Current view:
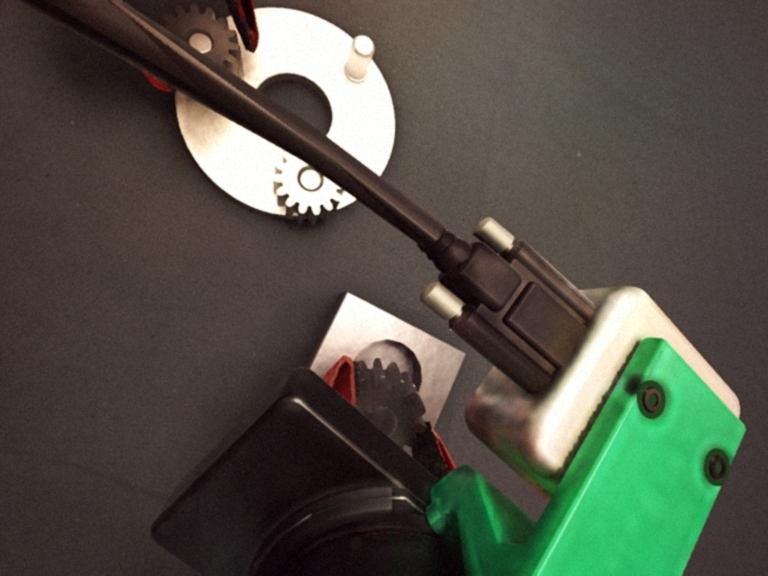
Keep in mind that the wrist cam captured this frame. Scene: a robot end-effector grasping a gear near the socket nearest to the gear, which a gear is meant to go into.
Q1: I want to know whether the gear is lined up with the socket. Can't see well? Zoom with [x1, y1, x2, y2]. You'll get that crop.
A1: [190, 250, 440, 500]
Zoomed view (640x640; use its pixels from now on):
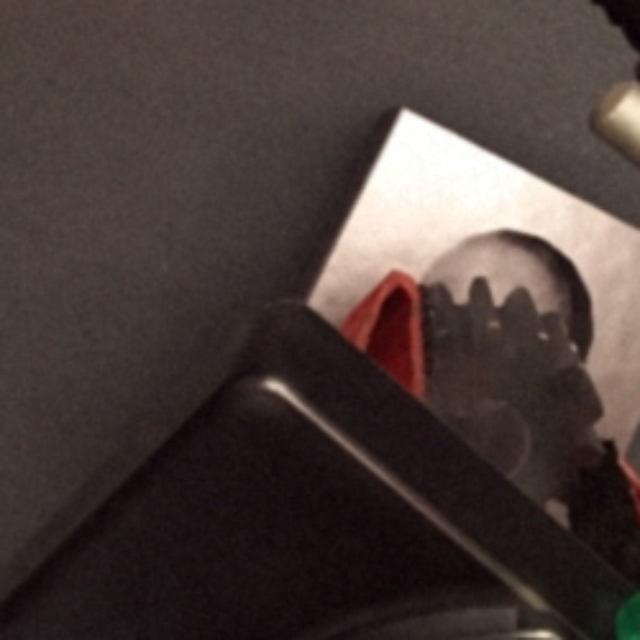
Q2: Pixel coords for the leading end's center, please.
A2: (472, 380)
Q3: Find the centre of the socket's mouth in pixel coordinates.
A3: (501, 327)
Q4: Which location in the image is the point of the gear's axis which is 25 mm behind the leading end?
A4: (484, 442)
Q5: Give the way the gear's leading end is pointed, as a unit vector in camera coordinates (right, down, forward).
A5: [-0.10, -0.13, 0.99]
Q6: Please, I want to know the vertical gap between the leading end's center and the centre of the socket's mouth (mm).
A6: 34.7 mm
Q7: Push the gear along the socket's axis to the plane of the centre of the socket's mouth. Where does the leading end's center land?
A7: (435, 345)
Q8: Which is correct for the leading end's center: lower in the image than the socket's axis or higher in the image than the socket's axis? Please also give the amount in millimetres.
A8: lower, 3.3 mm
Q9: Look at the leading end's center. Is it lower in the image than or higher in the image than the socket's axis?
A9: lower
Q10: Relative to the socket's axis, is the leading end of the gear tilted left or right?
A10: right
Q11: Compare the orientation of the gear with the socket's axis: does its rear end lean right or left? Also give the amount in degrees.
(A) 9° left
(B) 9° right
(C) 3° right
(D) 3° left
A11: A
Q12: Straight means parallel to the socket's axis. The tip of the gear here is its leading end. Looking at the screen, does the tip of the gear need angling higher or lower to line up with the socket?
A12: Lower
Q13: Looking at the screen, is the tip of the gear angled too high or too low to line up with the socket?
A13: Too high
